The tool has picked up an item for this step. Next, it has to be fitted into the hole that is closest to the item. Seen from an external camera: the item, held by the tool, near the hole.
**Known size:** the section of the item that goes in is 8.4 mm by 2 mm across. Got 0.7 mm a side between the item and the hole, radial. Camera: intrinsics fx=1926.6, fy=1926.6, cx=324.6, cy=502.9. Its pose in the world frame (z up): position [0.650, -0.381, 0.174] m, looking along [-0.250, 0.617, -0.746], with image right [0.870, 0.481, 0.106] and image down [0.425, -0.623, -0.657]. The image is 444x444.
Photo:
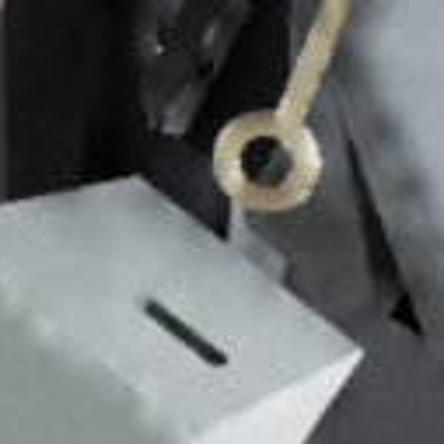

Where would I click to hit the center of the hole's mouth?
(179, 329)
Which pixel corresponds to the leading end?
(244, 206)
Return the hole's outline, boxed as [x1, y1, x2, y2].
[131, 294, 227, 365]
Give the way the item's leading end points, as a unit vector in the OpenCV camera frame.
[-0.42, 0.76, 0.50]
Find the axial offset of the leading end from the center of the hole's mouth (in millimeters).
13.8 mm
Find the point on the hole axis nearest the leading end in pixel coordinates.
(261, 196)
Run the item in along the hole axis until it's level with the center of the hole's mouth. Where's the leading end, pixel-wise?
(161, 343)
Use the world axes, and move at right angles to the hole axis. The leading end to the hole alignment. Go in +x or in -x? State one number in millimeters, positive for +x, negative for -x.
-0.6
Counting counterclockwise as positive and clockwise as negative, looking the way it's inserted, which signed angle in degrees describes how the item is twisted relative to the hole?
23°
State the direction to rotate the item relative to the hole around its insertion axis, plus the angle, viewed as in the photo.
clockwise, 23°
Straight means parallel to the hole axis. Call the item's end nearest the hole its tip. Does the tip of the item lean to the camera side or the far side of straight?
It leans to the far side, by 5°.
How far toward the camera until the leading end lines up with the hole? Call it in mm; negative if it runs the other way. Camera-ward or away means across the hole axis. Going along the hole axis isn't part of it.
-4.4
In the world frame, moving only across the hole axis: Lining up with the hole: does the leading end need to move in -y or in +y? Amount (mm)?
+y, 4.0 mm
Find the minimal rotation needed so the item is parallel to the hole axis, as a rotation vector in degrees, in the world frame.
[-6, 4, -1]
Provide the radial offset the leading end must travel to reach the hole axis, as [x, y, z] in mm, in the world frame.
[-0.6, 4.0, -2.0]
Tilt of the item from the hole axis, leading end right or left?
Right
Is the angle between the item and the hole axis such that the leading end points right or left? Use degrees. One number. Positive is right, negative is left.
+6
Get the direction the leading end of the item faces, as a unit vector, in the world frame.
[-0.17, -0.36, -0.92]
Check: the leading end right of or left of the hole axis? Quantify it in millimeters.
Left, 0.7 mm
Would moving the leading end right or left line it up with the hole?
Right
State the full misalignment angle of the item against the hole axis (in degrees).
8°
